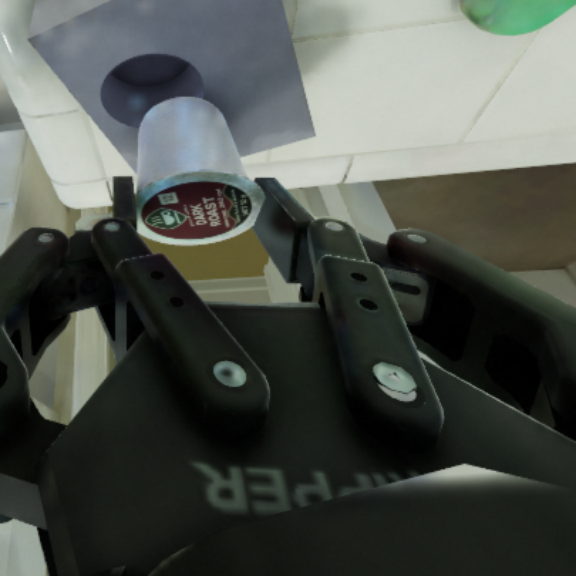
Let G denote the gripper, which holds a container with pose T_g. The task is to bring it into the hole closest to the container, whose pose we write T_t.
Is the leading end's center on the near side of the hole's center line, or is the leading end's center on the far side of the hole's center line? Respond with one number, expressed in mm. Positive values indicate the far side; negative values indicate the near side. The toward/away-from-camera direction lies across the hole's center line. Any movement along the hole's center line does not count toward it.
+19.7
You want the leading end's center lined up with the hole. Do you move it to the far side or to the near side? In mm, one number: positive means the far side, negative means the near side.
-19.7
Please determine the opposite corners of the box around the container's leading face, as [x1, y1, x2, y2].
[140, 94, 221, 149]
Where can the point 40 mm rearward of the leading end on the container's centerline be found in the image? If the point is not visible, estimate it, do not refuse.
[193, 199]
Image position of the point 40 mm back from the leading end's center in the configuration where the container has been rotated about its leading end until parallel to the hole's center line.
[192, 200]
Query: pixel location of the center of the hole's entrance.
[151, 94]
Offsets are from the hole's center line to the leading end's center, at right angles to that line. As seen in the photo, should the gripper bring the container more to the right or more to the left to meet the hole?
It should bring it more to the left.
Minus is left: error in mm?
10.7 mm
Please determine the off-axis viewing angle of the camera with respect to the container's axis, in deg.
47°
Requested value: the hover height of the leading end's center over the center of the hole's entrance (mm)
0.4 mm
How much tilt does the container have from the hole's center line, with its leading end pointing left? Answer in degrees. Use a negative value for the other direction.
+1
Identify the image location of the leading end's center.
[180, 123]
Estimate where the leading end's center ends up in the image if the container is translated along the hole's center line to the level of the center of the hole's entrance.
[180, 122]
